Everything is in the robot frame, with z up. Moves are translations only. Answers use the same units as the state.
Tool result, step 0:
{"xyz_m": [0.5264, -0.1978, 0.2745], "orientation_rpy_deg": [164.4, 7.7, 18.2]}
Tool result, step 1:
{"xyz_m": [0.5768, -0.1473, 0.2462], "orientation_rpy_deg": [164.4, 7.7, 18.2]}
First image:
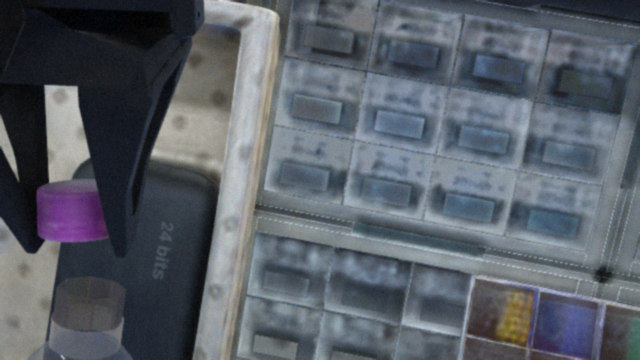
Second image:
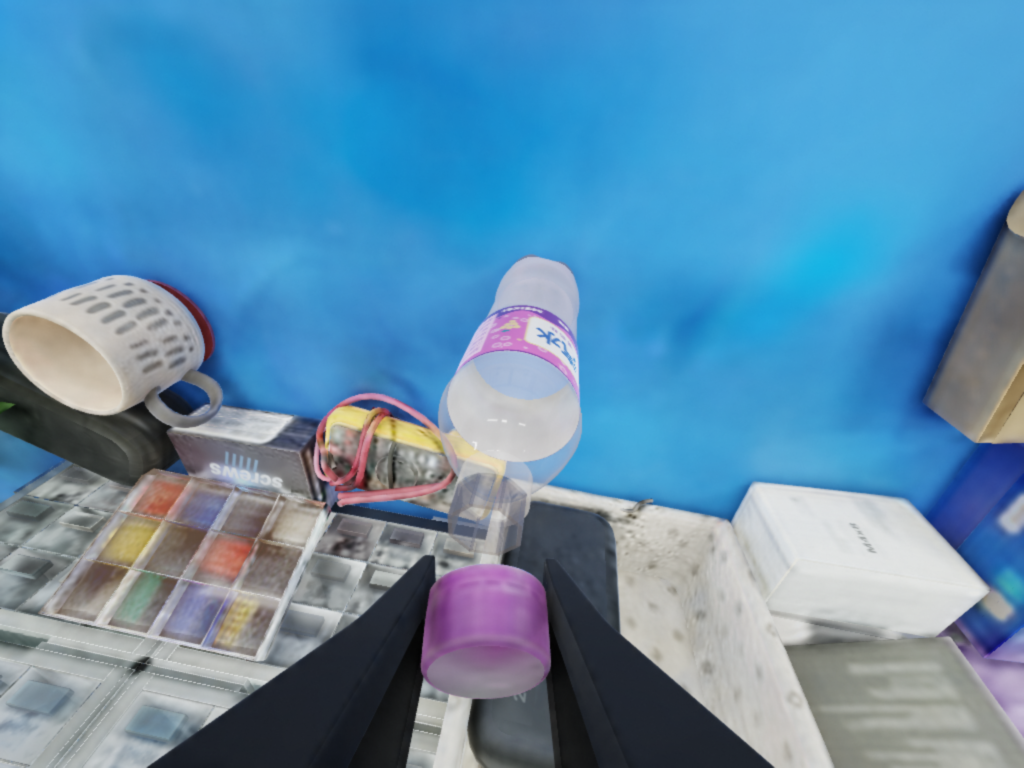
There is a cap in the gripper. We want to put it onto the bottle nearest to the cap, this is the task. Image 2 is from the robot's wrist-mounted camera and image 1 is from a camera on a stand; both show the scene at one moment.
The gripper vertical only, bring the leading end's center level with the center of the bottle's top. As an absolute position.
[0.5768, -0.1473, 0.2244]
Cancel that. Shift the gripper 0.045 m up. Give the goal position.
[0.5768, -0.1473, 0.2912]
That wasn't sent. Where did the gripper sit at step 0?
[0.5264, -0.1978, 0.2745]
